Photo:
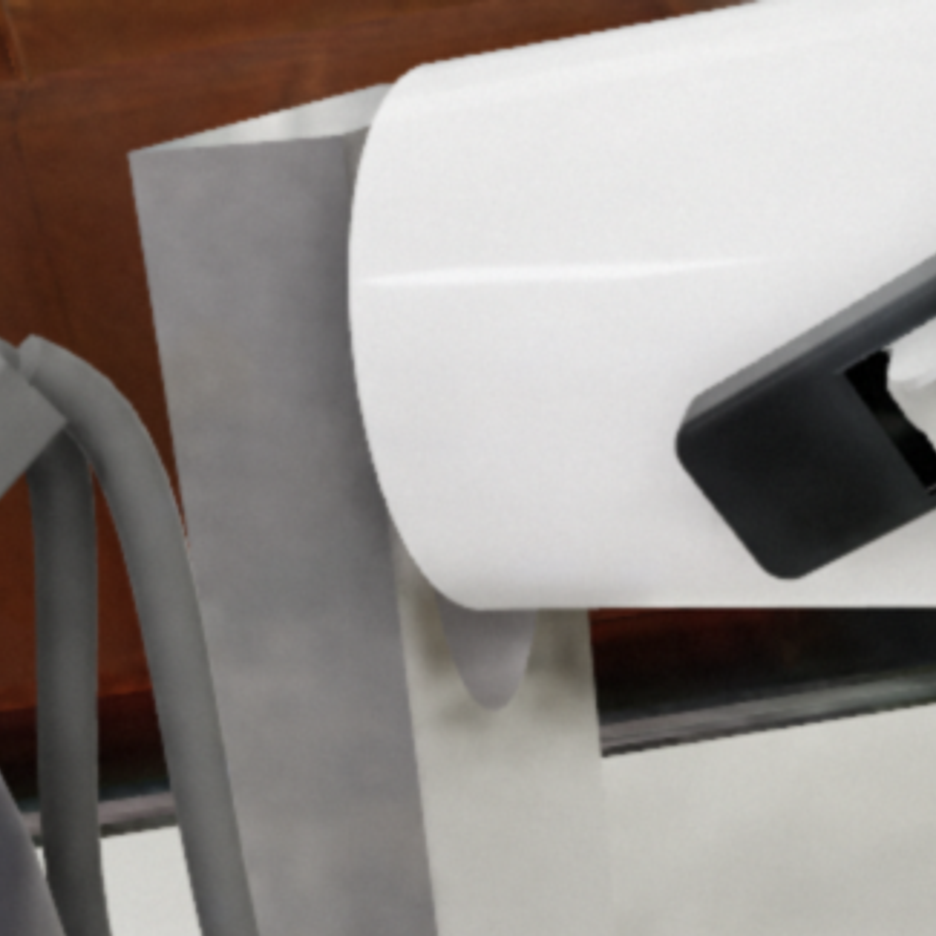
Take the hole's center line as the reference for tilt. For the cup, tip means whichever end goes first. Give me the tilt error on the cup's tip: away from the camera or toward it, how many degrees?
Away from the camera, 7°

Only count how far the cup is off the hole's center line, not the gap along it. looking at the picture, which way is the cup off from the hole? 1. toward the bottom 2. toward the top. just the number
2

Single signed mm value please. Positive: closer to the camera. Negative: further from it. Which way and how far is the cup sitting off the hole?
37

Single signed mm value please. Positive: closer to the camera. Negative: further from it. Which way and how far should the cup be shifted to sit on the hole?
-37
